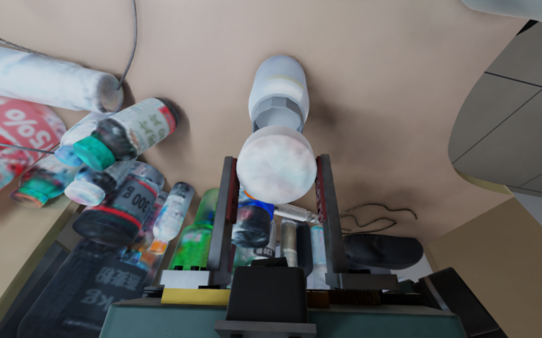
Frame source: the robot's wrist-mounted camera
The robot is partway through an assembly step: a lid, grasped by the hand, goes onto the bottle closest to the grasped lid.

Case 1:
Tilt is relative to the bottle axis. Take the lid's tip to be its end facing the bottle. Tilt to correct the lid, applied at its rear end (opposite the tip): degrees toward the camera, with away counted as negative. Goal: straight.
-16.7°
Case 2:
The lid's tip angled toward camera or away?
away
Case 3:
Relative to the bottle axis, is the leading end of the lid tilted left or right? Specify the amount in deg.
0.0°
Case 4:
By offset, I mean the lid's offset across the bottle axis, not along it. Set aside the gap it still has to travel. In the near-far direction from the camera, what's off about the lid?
It's too near the camera.
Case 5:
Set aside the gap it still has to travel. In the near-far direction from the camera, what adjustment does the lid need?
Move it farther from the camera.
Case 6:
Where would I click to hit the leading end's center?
(276, 159)
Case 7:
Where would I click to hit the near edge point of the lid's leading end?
(278, 124)
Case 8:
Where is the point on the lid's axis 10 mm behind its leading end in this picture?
(276, 166)
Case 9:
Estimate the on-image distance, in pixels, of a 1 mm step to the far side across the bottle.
1.0
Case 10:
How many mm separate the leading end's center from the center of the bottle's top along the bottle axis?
40.5 mm
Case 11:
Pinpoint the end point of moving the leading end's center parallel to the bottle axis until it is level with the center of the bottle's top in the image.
(278, 126)
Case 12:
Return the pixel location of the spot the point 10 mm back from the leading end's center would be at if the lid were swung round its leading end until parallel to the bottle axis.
(276, 169)
